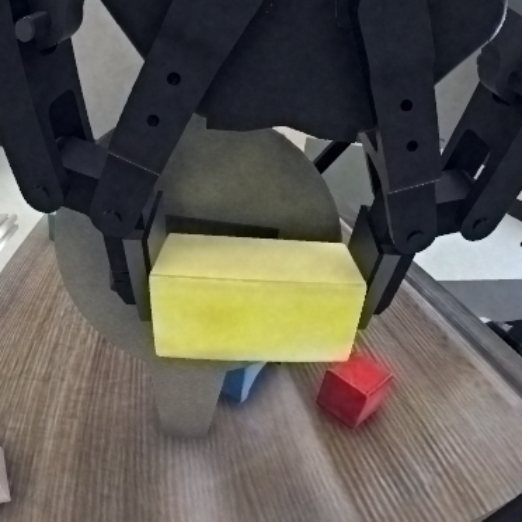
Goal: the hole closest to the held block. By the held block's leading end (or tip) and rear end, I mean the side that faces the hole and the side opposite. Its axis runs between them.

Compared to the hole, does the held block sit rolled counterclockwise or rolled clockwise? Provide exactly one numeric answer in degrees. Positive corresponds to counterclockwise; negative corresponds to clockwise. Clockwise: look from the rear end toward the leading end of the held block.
4
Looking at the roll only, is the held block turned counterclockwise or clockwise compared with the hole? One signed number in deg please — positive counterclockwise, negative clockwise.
4
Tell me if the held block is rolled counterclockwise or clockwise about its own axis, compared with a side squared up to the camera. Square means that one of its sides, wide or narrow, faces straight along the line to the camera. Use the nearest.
clockwise
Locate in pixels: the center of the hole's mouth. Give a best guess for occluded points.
(193, 261)
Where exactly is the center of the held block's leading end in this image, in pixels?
(255, 274)
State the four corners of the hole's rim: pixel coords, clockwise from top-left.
(108, 207), (288, 229), (272, 309), (109, 290)
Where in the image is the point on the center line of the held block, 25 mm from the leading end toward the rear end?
(258, 317)
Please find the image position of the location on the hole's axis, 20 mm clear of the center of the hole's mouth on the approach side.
(187, 290)
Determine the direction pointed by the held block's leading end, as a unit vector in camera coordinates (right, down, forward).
[-0.13, -0.44, 0.89]
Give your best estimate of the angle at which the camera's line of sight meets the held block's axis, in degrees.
30°
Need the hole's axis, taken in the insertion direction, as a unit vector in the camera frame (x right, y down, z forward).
[-0.13, -0.42, 0.90]
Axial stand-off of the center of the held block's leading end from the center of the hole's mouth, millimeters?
8 mm
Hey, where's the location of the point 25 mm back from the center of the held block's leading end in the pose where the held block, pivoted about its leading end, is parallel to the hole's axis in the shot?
(259, 315)
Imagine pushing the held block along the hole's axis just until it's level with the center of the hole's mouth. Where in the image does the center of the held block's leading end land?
(254, 264)
